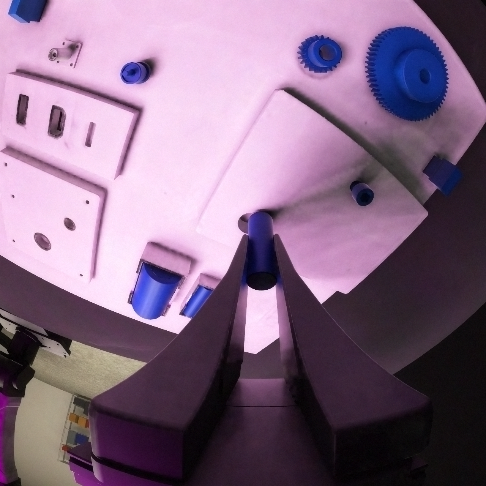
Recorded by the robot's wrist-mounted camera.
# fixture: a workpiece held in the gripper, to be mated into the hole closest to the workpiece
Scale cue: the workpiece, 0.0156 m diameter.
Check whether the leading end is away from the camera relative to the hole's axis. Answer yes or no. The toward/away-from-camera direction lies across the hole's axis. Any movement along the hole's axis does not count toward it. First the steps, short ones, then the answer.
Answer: Leading end at x=260, y=220, hole at x=250, y=223
Gap along the axis ≈ 2.7 mm
Pushed straight in, it lands at x=260, y=218
Its miss has a component of 4.2 px toward the camera
Scale that way ≈ 1.26 px/mm
Offset = 4.2 / 1.26 = 3.3 mm
Final answer: No

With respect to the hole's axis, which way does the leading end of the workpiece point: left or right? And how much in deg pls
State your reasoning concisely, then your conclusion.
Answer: Leading end at x=260, y=220
30 mm back along its center line: x=261, y=254
If it were straight, that would be at x=264, y=251
The difference has a component of 3.3 px left
At about 1.81 px/mm, that's 3.3 / 1.81 = 1.8 mm
Its tail end leans asin(1.8 / 30) = 3° that way, so its leading end points right
Final answer: Right, 3 degrees

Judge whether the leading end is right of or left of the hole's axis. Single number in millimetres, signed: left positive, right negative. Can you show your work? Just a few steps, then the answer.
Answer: Leading end at x=260, y=220, hole at x=250, y=223
Gap along the axis ≈ 2.7 mm
Pushed straight in, it lands at x=260, y=218
Its miss has a component of 10.1 px right
Scale that way ≈ 1.52 px/mm
Offset = 10.1 / 1.52 = 6.6 mm
Final answer: -6.6

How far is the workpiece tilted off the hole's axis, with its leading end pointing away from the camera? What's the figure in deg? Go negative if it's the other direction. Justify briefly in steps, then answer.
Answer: Leading end at x=260, y=220
30 mm back along its center line: x=261, y=254
If it were straight, that would be at x=264, y=251
The difference has a component of 3.1 px away from the camera
At about 1.36 px/mm, that's 3.1 / 1.36 = 2.3 mm
Its tail end leans asin(2.3 / 30) = 4° that way, so its leading end points toward the camera
Final answer: -4
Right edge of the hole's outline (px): x=263, y=222
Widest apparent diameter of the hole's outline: 25 px
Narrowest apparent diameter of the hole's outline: 21 px
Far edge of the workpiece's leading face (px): x=261, y=230
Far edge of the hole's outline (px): x=251, y=233
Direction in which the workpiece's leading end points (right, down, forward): [0.04, -0.69, 0.72]
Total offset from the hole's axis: 7.4 mm
